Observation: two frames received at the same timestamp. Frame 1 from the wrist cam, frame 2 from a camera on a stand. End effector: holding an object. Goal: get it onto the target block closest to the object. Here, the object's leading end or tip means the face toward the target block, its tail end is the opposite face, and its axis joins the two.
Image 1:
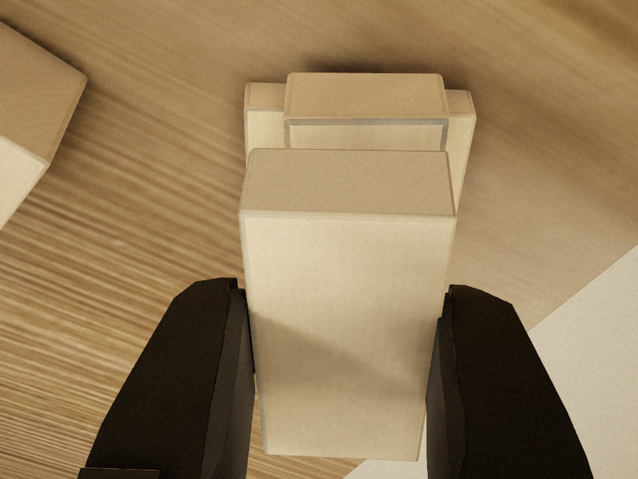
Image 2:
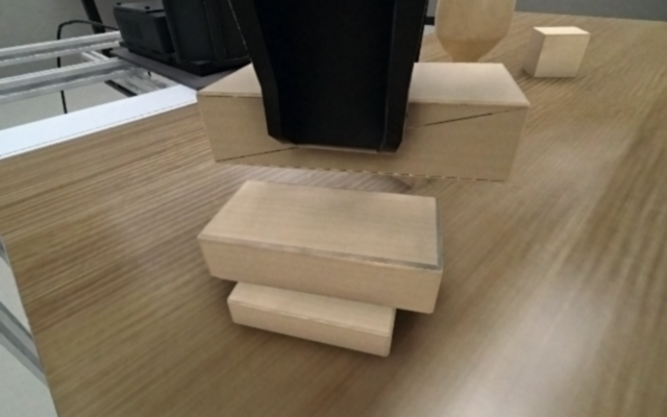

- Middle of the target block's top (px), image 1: (361, 246)
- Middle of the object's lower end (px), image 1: (345, 287)
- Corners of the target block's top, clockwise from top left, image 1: (281, 117), (452, 118), (422, 343), (293, 342)
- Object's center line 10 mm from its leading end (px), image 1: (344, 332)
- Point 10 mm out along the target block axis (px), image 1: (362, 282)
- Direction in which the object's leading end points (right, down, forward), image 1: [0.04, -0.69, 0.72]
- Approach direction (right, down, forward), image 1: [0.02, -0.68, 0.73]
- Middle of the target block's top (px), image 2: (324, 214)
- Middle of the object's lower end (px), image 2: (359, 143)
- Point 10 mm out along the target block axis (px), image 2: (322, 183)
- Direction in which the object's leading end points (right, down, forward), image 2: [0.05, 0.81, 0.58]
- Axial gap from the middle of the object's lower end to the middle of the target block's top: 20 mm
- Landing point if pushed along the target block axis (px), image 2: (359, 210)
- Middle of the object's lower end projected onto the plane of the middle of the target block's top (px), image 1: (344, 212)
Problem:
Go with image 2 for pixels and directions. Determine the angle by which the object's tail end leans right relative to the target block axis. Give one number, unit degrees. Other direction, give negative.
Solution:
-1
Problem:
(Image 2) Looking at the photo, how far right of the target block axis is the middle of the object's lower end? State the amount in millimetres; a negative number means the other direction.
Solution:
+9
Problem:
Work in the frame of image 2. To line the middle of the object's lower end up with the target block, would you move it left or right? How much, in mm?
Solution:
9 mm left
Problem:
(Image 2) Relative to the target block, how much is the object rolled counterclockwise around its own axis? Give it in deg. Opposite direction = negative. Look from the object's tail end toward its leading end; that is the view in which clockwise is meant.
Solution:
0
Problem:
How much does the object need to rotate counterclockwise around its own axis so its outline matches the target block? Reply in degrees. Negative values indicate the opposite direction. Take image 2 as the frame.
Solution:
0
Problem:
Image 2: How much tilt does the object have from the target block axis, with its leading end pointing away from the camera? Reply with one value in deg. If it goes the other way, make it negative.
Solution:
-1
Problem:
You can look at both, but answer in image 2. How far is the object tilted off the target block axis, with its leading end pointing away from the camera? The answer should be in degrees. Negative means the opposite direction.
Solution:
-1
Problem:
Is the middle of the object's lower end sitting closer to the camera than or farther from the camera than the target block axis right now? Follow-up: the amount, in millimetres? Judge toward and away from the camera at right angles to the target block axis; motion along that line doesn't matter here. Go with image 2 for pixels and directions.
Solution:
2 mm farther
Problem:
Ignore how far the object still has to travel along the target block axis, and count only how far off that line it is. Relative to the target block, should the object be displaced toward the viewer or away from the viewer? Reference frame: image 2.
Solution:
Toward the viewer
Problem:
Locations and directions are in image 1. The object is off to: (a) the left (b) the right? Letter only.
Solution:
a
